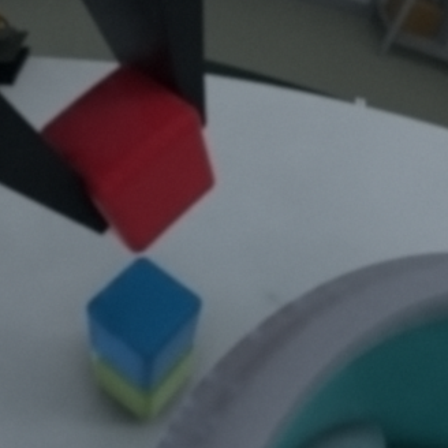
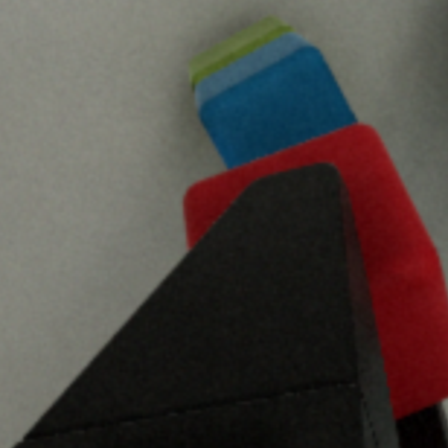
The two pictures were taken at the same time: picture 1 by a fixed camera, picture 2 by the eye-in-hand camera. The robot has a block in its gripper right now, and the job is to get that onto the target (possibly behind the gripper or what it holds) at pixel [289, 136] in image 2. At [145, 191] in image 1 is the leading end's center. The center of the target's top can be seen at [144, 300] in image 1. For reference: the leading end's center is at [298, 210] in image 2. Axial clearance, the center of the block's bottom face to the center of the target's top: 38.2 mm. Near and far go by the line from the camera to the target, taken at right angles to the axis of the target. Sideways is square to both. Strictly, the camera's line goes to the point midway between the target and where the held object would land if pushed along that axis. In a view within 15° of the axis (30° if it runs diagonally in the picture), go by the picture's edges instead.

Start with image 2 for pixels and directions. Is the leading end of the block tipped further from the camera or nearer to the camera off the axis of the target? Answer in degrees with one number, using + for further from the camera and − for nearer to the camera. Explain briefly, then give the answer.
If it were straight, the block would be seen about 22° from end-on
It's seen about 44° from end-on
Its back end leans 44 - 22 = 22° further from the camera, so its leading end points nearer to the camera
So: -22

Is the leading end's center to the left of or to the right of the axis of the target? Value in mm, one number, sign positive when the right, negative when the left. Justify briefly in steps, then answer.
Leading end at [298, 210], target at [289, 136]
Gap along the axis ≈ 38.2 mm
Pushed straight on, it lands at [263, 138]
Its miss has a component of 24.1 px to the left
Scale that way ≈ 5.43 px/mm
Offset = 24.1 / 5.43 = 4.4 mm
So: -4.4

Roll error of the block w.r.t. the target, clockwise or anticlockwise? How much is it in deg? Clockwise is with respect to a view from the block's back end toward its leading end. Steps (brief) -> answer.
Across its leading end, its midline runs from [208, 244] to [386, 177]
Matched to the target, that would run from [213, 253] to [382, 168]
So it's rolled about 8° clockwise
So: Clockwise, 8°
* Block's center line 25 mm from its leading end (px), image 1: [112, 121]
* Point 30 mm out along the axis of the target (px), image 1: [150, 230]
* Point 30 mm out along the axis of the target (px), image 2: [321, 188]
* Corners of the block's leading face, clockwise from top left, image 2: [178, 180], [367, 111], [402, 236], [235, 301]
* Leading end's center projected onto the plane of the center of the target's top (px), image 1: [138, 287]
